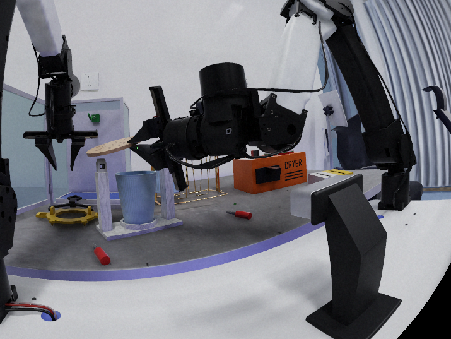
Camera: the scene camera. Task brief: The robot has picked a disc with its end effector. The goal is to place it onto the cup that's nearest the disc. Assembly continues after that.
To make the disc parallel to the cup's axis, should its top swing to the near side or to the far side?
far side
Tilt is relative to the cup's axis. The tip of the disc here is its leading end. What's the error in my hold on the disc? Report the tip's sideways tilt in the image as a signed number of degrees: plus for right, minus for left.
13.6°
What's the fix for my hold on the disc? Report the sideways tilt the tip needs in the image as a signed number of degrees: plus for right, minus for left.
-13.6°
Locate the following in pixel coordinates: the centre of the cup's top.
(135, 172)
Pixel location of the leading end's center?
(114, 147)
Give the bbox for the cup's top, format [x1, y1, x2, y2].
[114, 170, 156, 174]
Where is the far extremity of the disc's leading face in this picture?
(114, 143)
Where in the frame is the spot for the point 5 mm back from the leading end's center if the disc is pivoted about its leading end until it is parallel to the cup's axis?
(114, 144)
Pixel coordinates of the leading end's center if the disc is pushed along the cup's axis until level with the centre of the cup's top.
(116, 173)
